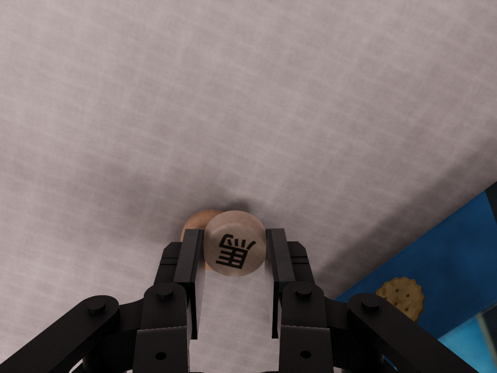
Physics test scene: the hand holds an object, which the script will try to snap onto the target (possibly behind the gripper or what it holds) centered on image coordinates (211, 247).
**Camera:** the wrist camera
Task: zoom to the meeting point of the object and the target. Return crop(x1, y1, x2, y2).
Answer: crop(140, 130, 330, 320)
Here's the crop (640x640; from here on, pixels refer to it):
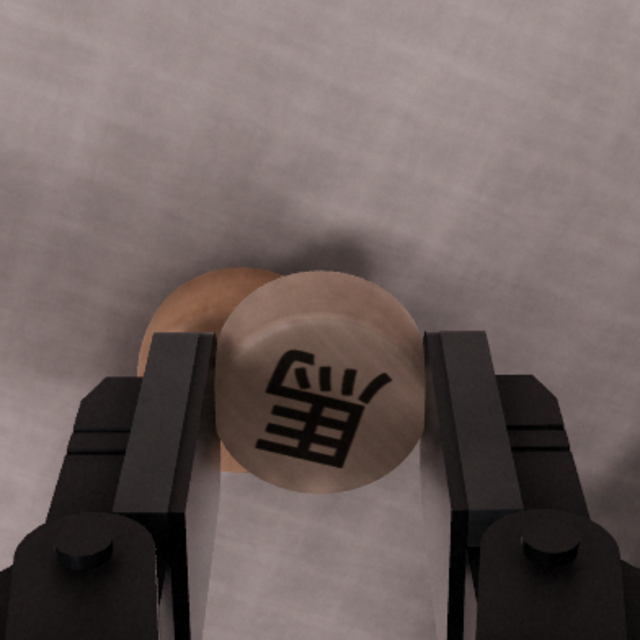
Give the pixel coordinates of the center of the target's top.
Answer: (239, 395)
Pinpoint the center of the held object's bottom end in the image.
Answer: (320, 357)
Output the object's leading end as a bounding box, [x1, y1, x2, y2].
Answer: [215, 267, 424, 443]
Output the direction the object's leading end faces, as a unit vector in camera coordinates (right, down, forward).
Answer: [-0.03, -0.46, 0.89]
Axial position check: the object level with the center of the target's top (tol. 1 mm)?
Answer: no
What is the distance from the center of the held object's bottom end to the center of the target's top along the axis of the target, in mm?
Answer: 3 mm
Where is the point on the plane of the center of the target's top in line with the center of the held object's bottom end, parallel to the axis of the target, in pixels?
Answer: (320, 343)
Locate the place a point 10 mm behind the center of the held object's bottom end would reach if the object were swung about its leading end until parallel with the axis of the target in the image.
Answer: (320, 408)
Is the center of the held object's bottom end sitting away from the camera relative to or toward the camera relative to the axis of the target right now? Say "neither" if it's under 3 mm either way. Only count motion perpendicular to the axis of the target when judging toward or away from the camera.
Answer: toward
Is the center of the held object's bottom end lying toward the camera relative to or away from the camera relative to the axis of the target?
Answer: toward
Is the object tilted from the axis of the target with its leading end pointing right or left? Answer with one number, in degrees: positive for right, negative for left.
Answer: 0
